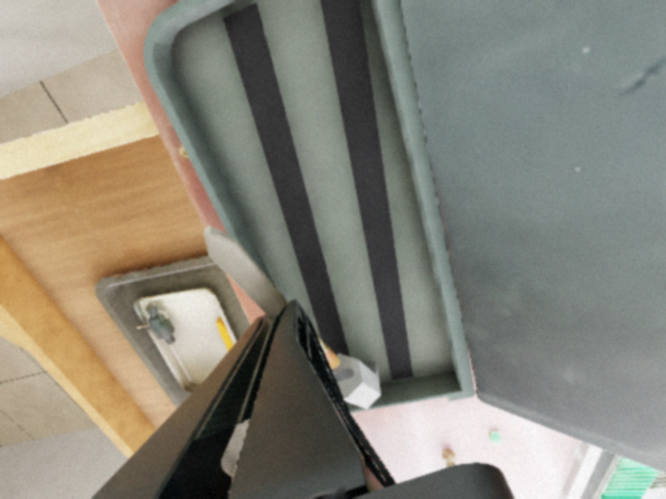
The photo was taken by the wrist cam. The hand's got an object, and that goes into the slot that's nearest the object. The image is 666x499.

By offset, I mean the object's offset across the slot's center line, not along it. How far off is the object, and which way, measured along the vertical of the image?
4 mm toward the top

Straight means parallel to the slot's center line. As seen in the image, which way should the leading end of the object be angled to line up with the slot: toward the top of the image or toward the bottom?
top

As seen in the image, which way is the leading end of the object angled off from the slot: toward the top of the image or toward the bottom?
bottom

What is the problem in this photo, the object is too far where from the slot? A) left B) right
A

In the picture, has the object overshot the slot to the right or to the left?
It has overshot to the left.

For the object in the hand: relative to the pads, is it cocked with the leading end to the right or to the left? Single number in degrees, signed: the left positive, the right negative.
0

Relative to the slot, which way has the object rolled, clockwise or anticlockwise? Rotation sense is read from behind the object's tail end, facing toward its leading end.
Anticlockwise

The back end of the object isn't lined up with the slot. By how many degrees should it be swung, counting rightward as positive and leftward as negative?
+4°

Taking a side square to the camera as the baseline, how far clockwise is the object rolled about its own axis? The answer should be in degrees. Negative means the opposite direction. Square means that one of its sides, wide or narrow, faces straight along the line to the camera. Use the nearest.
27

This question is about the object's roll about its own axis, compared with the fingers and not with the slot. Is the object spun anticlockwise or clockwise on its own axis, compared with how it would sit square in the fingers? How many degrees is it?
Anticlockwise, 1°
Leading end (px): (330, 366)
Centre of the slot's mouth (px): (342, 375)
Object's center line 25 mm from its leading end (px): (305, 339)
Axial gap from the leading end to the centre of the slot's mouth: 1 mm
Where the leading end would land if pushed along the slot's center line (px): (331, 367)
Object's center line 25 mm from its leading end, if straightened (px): (308, 352)
